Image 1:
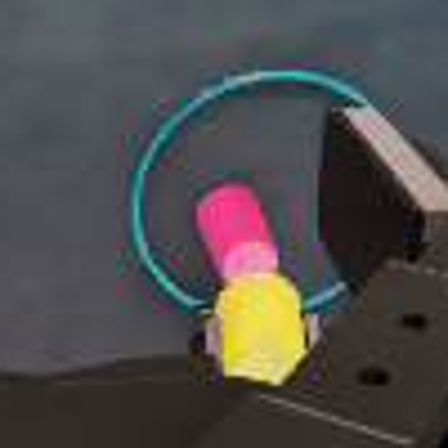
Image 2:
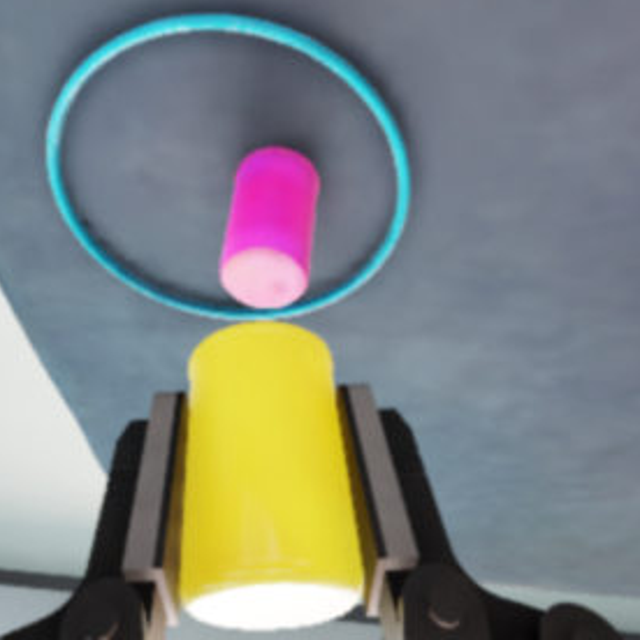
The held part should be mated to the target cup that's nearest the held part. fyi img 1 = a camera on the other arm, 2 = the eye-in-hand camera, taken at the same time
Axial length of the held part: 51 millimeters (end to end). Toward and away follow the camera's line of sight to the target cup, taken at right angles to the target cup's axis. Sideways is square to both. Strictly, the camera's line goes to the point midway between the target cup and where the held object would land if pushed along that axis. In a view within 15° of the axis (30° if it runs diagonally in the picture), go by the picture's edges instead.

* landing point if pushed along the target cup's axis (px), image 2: (271, 276)
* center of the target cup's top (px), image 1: (249, 266)
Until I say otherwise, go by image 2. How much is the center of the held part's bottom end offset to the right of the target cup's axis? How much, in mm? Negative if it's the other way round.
2.5
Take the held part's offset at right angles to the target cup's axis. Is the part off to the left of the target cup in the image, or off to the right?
It's off to the right.
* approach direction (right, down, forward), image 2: [0.11, -0.63, 0.77]
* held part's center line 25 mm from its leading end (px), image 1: (261, 339)
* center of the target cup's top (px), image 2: (263, 281)
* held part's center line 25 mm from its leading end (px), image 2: (265, 463)
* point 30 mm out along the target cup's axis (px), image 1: (262, 299)
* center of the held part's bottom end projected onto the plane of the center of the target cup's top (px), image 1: (243, 271)
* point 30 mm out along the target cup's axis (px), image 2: (251, 361)
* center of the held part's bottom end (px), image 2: (260, 367)
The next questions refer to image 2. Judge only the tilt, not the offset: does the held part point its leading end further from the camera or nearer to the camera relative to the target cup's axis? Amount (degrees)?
1° further
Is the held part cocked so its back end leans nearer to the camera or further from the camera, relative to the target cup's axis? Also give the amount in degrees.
1° nearer
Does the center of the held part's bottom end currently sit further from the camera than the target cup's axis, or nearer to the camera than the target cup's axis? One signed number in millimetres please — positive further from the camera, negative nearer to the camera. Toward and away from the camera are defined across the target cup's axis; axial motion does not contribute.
-2.5
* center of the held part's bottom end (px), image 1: (258, 307)
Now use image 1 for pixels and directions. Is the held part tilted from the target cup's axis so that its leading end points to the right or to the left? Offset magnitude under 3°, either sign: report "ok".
right
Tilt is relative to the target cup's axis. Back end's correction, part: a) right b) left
a
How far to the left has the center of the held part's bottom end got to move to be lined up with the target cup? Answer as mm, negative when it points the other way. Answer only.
-3.3
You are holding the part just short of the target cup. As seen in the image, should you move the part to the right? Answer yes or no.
Yes
